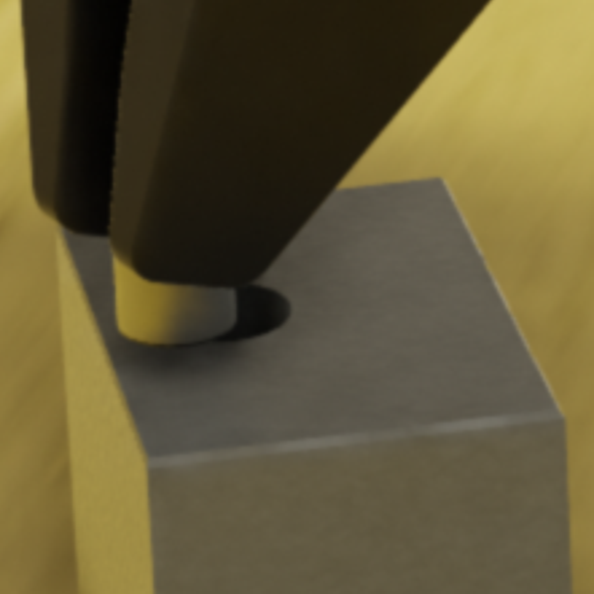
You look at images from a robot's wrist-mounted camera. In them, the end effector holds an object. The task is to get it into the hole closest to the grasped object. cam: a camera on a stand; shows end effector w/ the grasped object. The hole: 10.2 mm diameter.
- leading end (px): (177, 325)
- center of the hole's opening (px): (221, 312)
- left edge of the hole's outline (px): (151, 316)
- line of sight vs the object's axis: 67°
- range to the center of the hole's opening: 53.7 cm
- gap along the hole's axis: 1 mm
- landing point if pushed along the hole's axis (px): (177, 339)
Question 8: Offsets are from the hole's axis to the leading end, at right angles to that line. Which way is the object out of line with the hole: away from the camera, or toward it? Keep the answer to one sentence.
It is out of line toward the camera.
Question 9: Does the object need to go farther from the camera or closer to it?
Farther from the camera, by 4 mm.
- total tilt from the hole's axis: 2°
